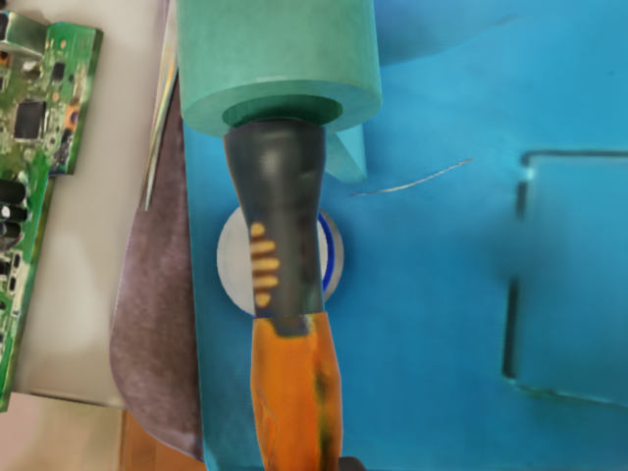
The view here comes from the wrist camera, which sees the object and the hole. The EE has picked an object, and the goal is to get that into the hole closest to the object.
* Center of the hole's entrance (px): (282, 115)
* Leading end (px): (273, 124)
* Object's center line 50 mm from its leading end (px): (298, 412)
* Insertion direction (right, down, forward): [-0.08, -0.99, 0.12]
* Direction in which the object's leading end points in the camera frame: [-0.09, -0.99, 0.09]
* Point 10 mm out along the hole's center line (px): (287, 171)
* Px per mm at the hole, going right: 5.8
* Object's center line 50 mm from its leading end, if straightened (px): (295, 414)
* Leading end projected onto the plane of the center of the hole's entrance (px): (273, 121)

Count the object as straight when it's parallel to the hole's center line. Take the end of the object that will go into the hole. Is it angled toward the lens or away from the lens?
Toward the lens

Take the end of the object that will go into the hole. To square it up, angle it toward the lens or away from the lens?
Away from the lens

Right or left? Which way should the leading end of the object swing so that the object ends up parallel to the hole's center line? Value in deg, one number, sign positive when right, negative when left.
+1

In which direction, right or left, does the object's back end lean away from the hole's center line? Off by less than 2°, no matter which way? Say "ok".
ok

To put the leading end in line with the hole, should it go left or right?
Right

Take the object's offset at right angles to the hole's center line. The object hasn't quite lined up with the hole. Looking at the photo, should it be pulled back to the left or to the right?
It should be pulled back to the right.

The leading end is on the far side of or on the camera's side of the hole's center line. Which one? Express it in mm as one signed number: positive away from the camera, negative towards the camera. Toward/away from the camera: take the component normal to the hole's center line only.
+3.2

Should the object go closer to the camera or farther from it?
Closer
